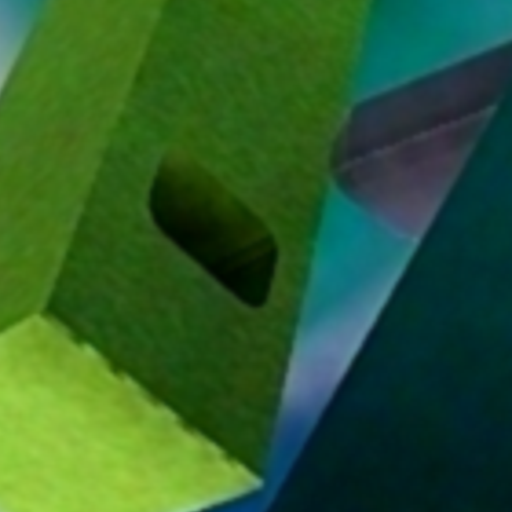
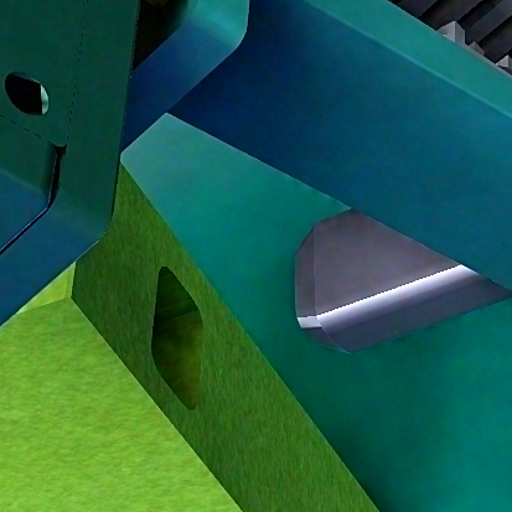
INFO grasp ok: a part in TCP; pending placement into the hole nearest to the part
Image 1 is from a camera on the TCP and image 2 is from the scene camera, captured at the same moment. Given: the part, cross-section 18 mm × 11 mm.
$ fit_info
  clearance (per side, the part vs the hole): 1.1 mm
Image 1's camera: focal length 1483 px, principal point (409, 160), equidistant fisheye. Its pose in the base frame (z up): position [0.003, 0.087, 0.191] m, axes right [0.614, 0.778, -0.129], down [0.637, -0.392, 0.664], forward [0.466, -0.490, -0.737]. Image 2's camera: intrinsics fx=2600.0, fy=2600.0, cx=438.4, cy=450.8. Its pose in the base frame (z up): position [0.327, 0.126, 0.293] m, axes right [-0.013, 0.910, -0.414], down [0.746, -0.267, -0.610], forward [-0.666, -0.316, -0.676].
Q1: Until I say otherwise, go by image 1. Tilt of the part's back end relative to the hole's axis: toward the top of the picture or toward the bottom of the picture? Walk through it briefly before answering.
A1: Leading end at (372, 183)
10 mm back along its center line: (446, 156)
If it were straight, that would be at (445, 146)
The difference has a component of 9.0 px toward the bottom of the picture
At about 9.55 px/mm, that's 9.0 / 9.55 = 0.9 mm
Its back end leans asin(0.9 / 10) = 5° that way, so its leading end points toward the top of the picture
So: down

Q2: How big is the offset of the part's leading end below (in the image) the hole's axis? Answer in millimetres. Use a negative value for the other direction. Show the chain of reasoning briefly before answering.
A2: Leading end at (372, 183), hole at (215, 227)
Gap along the axis ≈ 22.0 mm
Pushed straight in, it lands at (227, 256)
Its miss has a component of 31.1 px toward the bottom of the picture
Scale that way ≈ 8.6 px/mm
Offset = 31.1 / 8.6 = 3.6 mm
So: 3.6

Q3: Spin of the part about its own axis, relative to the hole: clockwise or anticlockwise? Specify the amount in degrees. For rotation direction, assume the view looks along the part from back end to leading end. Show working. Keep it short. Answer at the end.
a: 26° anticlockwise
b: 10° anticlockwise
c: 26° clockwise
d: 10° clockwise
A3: Across its leading end, its midline runs from (367, 218) to (376, 149)
Matched to the hole, that would run from (363, 214) to (380, 153)
So it's rolled about 10° anticlockwise
So: b

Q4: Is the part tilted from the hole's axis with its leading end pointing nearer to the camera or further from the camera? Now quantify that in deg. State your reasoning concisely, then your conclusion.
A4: If it were straight, the part would be seen about 59° from end-on
It's seen about 56° from end-on
Its back end leans 59 - 56 = 3° nearer to the camera, so its leading end points further from the camera
So: further, 3°

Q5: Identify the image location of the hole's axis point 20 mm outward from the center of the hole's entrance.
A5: (345, 159)

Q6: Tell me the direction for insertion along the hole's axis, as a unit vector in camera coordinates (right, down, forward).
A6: [-0.78, 0.39, 0.49]

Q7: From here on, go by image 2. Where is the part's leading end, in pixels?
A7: (310, 296)

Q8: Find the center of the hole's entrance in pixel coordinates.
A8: (178, 337)

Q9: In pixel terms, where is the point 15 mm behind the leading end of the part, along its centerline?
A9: (406, 261)

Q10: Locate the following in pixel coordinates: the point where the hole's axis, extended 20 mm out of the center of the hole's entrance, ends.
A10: (306, 297)

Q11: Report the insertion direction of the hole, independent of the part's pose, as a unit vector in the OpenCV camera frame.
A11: [-0.91, 0.27, 0.32]

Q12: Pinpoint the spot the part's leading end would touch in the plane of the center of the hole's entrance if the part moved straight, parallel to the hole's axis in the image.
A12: (168, 341)
